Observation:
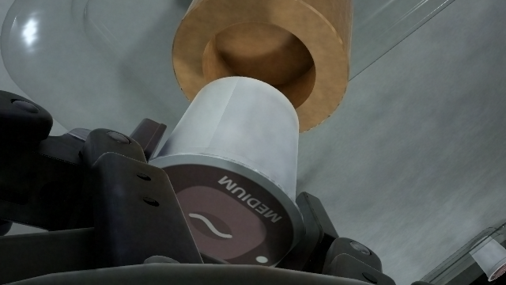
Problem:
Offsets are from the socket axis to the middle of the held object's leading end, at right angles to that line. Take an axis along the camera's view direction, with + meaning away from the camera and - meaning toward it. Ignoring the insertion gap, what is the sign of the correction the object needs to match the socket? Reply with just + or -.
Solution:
-

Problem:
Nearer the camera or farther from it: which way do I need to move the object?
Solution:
Nearer the camera.
